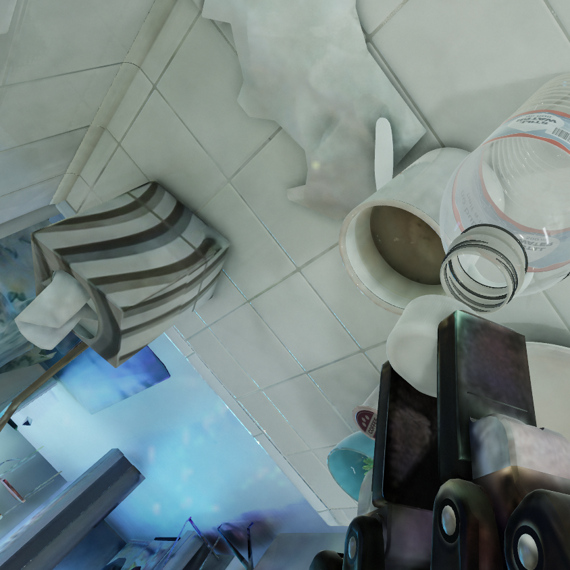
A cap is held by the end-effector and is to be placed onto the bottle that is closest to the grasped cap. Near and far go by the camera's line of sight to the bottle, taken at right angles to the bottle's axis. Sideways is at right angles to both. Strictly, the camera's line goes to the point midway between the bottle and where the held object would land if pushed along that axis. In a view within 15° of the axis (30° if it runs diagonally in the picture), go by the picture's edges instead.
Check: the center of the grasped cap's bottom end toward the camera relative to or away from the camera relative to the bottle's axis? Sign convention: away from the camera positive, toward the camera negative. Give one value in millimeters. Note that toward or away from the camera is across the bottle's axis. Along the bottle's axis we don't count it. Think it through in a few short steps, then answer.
Leading end at (445, 331), bottle at (473, 284)
Gap along the axis ≈ 26.1 mm
Pushed straight on, it lands at (477, 281)
Its miss has a component of 4.6 px toward the camera
Scale that way ≈ 2.42 px/mm
Offset = 4.6 / 2.42 = 1.9 mm
Answer: -1.9
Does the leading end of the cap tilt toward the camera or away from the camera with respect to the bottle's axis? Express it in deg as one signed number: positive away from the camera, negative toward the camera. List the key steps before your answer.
If it were straight, the cap would be seen about 46° from end-on
It's seen about 48° from end-on
Its rear end leans 48 - 46 = 2° away from the camera, so its leading end points toward the camera
Answer: -2
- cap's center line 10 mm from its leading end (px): (432, 357)
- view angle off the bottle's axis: 40 degrees
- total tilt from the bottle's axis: 4 degrees
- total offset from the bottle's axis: 1.9 mm
